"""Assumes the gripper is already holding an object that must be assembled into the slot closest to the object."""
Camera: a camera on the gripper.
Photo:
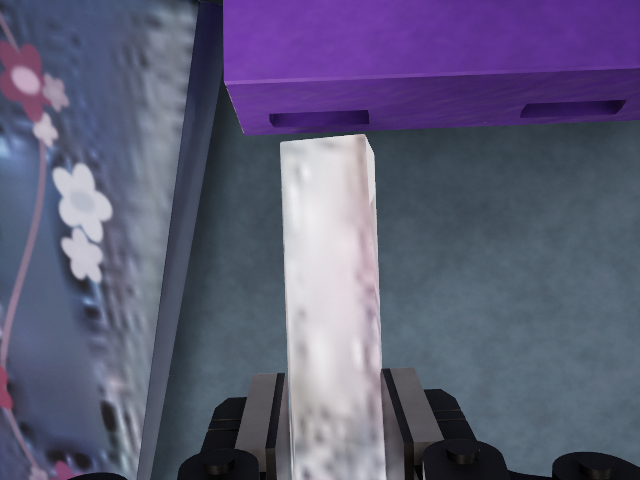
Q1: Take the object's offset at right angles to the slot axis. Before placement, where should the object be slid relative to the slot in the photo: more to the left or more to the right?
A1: It should be slid more to the left.

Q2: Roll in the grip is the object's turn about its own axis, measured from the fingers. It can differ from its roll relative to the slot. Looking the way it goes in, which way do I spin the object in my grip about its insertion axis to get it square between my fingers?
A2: Clockwise

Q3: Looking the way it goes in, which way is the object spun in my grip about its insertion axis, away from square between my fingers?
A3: Counterclockwise

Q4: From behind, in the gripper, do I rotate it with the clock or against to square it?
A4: with

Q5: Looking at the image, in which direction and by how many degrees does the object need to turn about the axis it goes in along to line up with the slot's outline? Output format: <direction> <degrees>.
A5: clockwise 8

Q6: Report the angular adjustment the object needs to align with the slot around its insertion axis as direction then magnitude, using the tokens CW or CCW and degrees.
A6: CW 8
